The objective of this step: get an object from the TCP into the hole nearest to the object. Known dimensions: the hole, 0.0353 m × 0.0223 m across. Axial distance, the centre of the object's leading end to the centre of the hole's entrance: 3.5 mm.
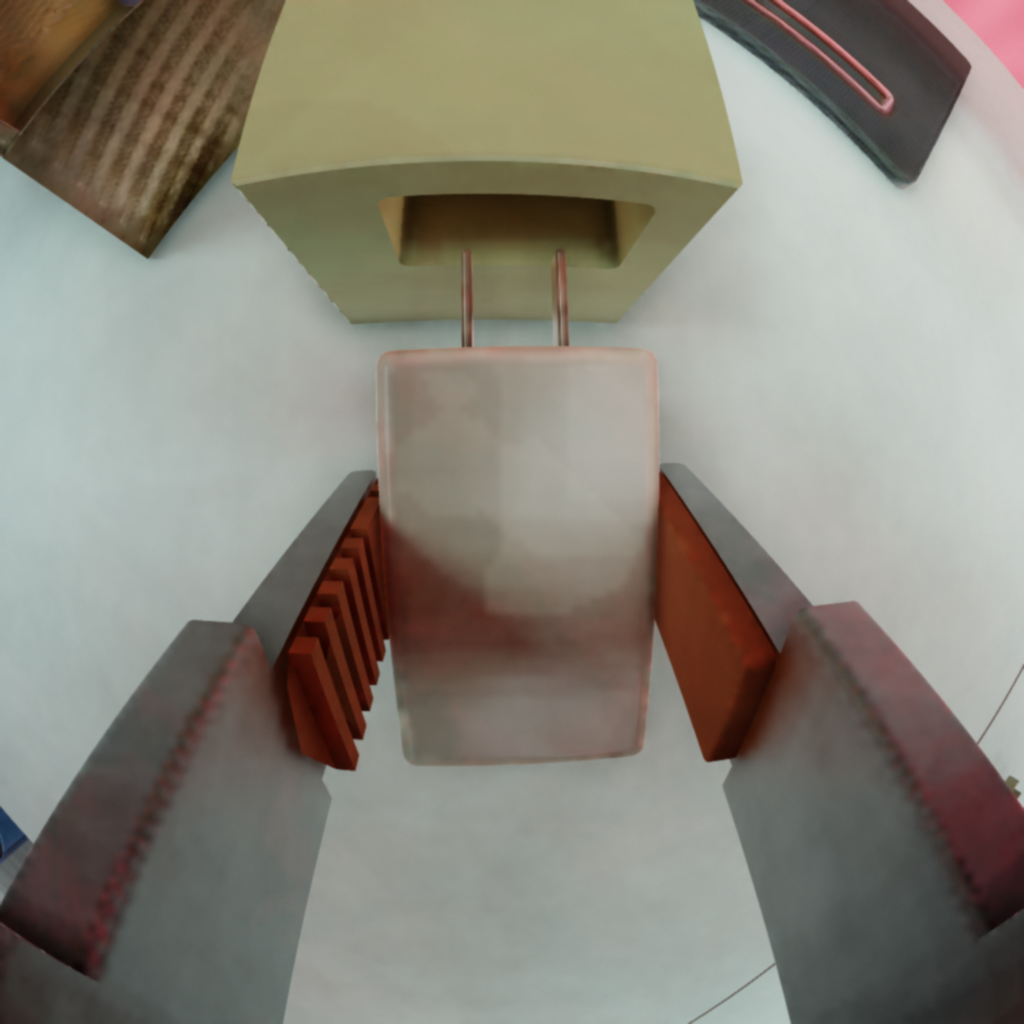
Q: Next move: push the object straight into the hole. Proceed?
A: Not yet. Swing the object's rear end 4° to the near side, pivoting on its leading end. Then slide it straight in.

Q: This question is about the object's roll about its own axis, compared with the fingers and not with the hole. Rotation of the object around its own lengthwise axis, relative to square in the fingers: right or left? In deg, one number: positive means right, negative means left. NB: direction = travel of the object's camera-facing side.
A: 2

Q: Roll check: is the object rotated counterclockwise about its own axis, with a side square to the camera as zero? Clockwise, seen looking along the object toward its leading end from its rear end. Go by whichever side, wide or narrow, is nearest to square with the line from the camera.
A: No

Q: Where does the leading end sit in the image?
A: (512, 255)

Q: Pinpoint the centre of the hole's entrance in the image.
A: (514, 234)

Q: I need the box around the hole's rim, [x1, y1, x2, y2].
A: [375, 198, 659, 269]

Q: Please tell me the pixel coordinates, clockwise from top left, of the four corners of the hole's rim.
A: (375, 198), (659, 205), (616, 269), (401, 266)

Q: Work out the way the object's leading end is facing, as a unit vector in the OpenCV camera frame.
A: [-0.02, -0.99, -0.13]

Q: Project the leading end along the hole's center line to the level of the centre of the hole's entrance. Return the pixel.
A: (512, 233)

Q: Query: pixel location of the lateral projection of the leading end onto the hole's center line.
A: (514, 255)

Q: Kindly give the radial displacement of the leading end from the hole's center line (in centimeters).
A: 0.03
